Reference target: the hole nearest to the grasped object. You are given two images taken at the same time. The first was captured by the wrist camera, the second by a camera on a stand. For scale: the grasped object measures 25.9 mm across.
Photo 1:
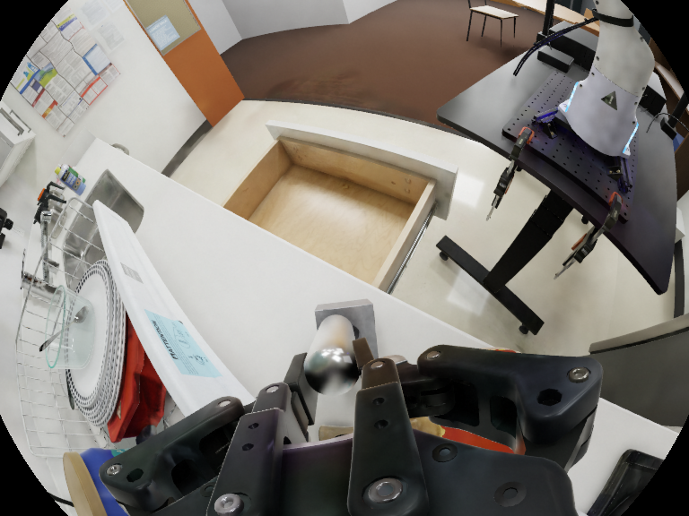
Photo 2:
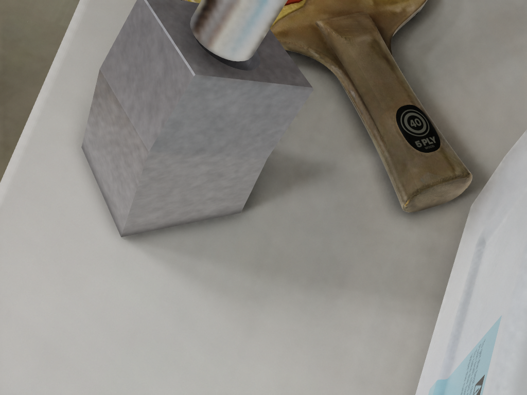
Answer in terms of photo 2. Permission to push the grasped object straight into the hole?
No. Move the grasped object 3 mm to the right and 10 mm further from the camera. Then slide it straight in.
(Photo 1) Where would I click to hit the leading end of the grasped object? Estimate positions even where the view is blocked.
[336, 330]
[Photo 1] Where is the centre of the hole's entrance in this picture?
[344, 340]
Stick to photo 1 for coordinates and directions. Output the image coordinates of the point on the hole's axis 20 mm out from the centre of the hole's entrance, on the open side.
[345, 347]
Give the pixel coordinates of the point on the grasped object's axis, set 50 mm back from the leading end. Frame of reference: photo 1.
[334, 348]
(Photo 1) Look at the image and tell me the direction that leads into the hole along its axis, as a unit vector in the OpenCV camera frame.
[-0.04, 0.05, 1.00]
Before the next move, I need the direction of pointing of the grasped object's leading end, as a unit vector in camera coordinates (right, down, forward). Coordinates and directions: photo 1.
[-0.01, 0.07, 1.00]
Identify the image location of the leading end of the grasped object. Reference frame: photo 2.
[220, 39]
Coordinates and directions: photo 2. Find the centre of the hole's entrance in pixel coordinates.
[227, 45]
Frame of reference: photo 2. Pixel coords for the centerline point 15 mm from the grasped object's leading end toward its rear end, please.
[239, 7]
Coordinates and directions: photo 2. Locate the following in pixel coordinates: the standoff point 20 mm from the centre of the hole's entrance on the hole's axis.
[252, 2]
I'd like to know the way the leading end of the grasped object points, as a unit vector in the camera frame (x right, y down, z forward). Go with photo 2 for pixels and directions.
[-0.48, 0.69, 0.55]
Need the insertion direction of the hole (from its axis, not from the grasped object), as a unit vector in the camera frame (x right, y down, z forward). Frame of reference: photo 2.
[-0.48, 0.70, 0.52]
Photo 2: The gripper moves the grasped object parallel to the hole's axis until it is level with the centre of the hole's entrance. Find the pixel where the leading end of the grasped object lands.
[213, 51]
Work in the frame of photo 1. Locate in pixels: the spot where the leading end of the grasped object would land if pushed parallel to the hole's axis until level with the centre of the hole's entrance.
[336, 329]
